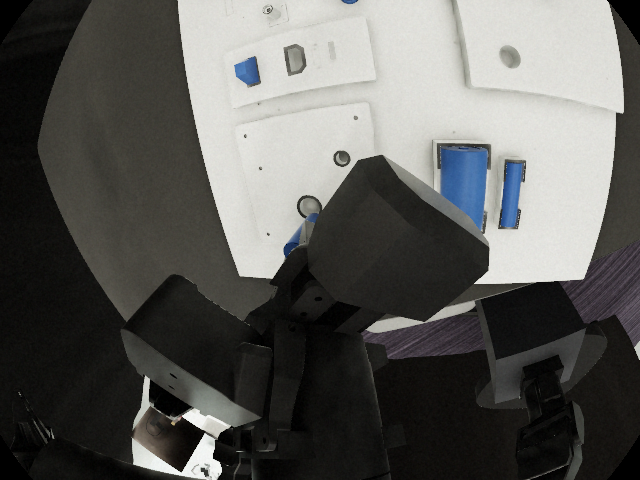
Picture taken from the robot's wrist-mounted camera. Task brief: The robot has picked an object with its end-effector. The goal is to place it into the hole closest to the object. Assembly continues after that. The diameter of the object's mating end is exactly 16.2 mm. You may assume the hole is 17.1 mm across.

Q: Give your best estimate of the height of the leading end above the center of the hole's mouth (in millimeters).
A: 3.0 mm
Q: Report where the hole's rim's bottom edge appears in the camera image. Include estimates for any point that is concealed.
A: (309,217)
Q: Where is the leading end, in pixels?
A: (315,221)
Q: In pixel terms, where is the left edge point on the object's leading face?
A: (306,220)
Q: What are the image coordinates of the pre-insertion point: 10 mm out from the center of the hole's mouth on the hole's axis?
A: (305,212)
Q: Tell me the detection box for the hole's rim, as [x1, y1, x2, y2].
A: [299, 198, 319, 217]
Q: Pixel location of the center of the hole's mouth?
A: (309,207)
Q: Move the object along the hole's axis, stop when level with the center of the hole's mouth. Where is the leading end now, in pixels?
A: (316,220)
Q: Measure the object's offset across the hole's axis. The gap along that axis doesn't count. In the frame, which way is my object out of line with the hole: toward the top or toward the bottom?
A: bottom
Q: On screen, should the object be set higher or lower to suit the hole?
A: higher
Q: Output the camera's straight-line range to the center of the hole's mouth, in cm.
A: 21.1 cm
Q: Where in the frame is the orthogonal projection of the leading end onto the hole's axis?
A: (308,209)
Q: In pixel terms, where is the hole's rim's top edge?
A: (309,198)
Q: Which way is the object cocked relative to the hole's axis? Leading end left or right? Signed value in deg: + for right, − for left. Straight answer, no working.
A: 0
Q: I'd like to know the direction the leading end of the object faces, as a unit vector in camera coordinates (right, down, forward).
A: [0.27, -0.47, 0.84]
